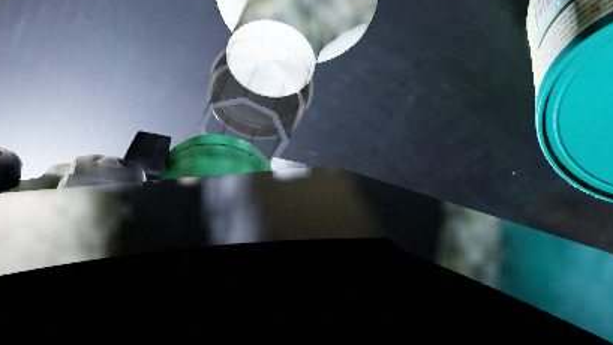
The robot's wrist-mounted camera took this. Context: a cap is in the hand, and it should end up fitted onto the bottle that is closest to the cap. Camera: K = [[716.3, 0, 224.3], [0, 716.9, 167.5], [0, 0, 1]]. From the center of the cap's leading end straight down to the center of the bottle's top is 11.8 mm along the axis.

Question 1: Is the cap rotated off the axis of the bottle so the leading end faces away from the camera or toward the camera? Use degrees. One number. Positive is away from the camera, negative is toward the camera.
6
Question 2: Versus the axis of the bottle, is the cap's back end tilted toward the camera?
Yes
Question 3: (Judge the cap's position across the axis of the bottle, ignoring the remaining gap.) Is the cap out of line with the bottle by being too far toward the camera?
No
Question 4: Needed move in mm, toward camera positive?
4.5 mm
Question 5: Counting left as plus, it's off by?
1.8 mm
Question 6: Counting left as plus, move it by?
-1.8 mm
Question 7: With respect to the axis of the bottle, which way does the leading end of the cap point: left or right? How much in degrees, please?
8° left
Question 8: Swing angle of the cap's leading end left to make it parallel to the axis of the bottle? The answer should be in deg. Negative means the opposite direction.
-8
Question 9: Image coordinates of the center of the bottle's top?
[242, 134]
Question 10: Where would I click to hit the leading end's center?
[217, 179]
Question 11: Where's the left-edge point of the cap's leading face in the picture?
[161, 165]
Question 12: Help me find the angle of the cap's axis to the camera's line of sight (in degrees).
41
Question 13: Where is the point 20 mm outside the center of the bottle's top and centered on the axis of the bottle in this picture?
[220, 195]
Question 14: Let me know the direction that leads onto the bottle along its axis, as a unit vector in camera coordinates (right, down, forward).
[0.24, -0.66, 0.71]
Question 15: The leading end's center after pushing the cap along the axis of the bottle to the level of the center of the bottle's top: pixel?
[229, 145]
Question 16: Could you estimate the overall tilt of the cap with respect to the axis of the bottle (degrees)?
10
